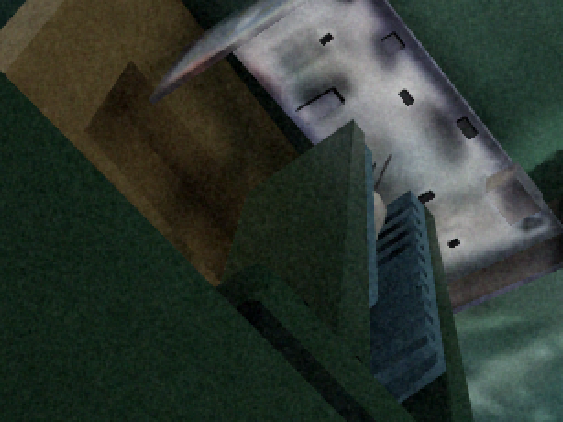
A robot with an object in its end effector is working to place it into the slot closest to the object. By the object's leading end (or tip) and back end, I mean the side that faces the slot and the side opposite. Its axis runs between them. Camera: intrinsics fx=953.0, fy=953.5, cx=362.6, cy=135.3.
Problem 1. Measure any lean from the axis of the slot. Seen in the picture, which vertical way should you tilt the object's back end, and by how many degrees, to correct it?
Down, 8°
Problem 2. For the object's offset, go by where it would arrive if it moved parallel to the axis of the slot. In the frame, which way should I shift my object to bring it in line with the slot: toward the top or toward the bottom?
bottom
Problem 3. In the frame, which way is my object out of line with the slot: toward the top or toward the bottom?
top
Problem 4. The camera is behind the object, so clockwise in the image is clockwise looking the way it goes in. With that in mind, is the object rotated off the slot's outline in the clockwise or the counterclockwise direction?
It's rotated off in the clockwise direction.
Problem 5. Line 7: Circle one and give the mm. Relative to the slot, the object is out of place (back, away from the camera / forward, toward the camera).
Back, away from the camera, 5.0 mm
